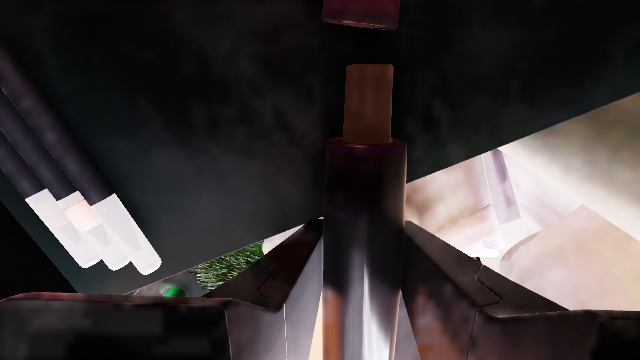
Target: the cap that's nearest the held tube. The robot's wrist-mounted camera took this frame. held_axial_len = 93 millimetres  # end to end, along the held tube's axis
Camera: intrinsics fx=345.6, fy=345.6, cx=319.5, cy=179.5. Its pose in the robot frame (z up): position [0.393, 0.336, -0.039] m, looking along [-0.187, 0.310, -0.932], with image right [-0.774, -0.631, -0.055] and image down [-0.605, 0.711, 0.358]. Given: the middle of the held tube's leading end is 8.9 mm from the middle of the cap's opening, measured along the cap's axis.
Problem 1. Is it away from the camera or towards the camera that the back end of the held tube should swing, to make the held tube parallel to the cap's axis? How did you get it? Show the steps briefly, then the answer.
If it were straight, the held tube would be seen about 92° from end-on
It's seen about 87° from end-on
Its back end leans 92 - 87 = 5° towards the camera, so its leading end points away from the camera
So: away
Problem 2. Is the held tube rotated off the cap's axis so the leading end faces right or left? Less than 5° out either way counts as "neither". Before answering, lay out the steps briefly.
Leading end at (369, 64)
50 mm back along its center line: (362, 246)
If it were straight, that would be at (342, 237)
The difference has a component of 20.3 px right
At about 3.39 px/mm, that's 20.3 / 3.39 = 6.0 mm
Its back end leans asin(6.0 / 50) = 7° that way, so its leading end points left
So: left
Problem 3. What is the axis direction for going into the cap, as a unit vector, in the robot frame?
[0.54, -0.84, 0.00]
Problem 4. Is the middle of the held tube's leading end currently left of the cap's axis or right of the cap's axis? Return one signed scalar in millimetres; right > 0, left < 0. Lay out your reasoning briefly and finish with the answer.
Leading end at (369, 64), cap at (358, 25)
Gap along the axis ≈ 8.9 mm
Pushed straight in, it lands at (375, 26)
Its miss has a component of 16.8 px right
Scale that way ≈ 4.07 px/mm
Offset = 16.8 / 4.07 = 4.1 mm
So: 4.1
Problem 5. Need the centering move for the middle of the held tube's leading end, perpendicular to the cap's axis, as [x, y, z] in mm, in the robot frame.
[3.3, 2.1, -3.3]
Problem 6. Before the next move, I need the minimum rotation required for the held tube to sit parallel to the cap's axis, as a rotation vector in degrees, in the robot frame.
[-4, -3, -7]
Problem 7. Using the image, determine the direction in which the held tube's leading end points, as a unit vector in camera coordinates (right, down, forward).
[0.00, -0.96, -0.27]
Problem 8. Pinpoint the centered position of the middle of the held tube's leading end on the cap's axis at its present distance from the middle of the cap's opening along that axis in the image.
(353, 62)
